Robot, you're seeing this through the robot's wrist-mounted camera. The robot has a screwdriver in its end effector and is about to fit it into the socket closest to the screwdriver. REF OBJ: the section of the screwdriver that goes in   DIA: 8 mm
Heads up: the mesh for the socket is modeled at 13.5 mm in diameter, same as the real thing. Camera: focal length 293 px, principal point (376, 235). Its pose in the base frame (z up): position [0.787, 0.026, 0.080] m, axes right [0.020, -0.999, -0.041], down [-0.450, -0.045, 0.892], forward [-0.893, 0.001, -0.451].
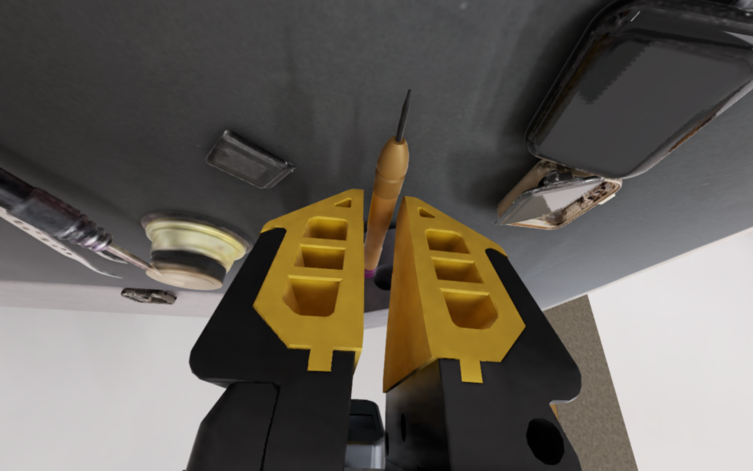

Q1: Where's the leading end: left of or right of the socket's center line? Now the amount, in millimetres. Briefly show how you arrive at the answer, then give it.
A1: Leading end at (367, 271), socket at (386, 277)
Gap along the axis ≈ 1.6 mm
Pushed straight in, it lands at (367, 272)
Its miss has a component of 20.0 px left
Scale that way ≈ 2.0 px/mm
Offset = 20.0 / 2.0 = 10.0 mm
Answer: Left, 10.0 mm
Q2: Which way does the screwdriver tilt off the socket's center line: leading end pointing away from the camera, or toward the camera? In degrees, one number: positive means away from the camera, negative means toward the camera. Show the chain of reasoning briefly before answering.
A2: If it were straight, the screwdriver would be seen about 20° from end-on
It's seen about 25° from end-on
Its tail end leans 25 - 20 = 5° away from the camera, so its leading end points toward the camera
Answer: -5
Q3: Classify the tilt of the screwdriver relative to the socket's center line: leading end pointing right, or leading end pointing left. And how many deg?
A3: Left, 1°
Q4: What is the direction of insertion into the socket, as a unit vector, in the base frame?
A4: [-1.00, 0.06, 0.00]
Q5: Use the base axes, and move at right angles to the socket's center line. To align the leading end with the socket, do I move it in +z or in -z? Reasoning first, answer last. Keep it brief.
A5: Move right ≈ 10.0 mm, along [-0.06, -0.98, 0.20]
Move away from the camera ≈ 0.2 mm, along [-0.01, -0.20, -0.98]
z: 10.0 × 0.2 + 0.2 × -0.98 = 1.8 mm
Answer: +z
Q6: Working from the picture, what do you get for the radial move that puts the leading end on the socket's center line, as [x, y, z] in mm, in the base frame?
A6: [-0.6, -9.8, 1.8]
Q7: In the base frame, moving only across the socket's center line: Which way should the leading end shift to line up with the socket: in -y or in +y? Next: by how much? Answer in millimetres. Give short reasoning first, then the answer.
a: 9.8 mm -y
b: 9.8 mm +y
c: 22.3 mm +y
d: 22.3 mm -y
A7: Move right ≈ 10.0 mm, along [-0.06, -0.98, 0.20]
Move away from the camera ≈ 0.2 mm, along [-0.01, -0.20, -0.98]
y: 10.0 × -0.98 + 0.2 × -0.2 = -9.8 mm
Answer: a
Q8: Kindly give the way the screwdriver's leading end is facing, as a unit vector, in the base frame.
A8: [-0.99, 0.10, 0.08]
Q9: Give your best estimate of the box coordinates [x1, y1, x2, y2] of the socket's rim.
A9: [372, 264, 399, 290]
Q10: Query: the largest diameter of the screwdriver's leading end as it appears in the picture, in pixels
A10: 16 px
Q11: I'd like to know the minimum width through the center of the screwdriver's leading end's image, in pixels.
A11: 14 px
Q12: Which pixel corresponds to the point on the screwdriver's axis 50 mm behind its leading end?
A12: (381, 212)
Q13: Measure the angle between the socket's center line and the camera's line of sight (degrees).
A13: 20°
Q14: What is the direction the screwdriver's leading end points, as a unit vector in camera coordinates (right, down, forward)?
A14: [-0.12, 0.51, 0.85]
